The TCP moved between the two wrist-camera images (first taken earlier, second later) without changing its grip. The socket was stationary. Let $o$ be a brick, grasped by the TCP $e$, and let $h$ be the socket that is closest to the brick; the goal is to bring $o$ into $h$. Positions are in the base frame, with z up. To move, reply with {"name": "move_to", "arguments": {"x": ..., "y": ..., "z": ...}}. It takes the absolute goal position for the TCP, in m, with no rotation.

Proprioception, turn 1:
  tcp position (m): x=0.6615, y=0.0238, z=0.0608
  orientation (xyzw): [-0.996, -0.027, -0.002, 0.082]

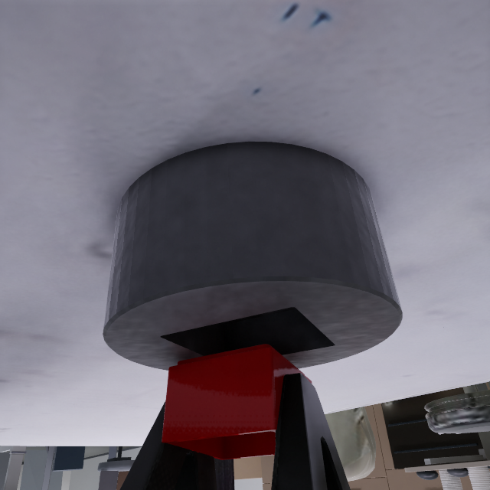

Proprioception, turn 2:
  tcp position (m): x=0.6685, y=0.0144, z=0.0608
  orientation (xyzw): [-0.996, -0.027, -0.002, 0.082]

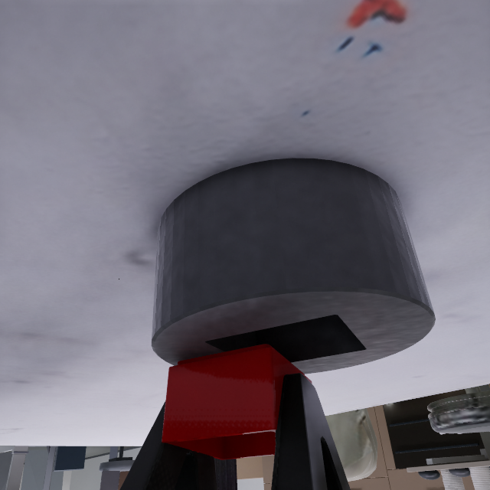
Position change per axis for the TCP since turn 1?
x=0.0070, y=-0.0094, z=0.0000
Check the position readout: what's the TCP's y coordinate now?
0.0144 m
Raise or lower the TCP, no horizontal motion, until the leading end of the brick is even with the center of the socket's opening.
{"name": "move_to", "arguments": {"x": 0.6685, "y": 0.0144, "z": 0.0590}}
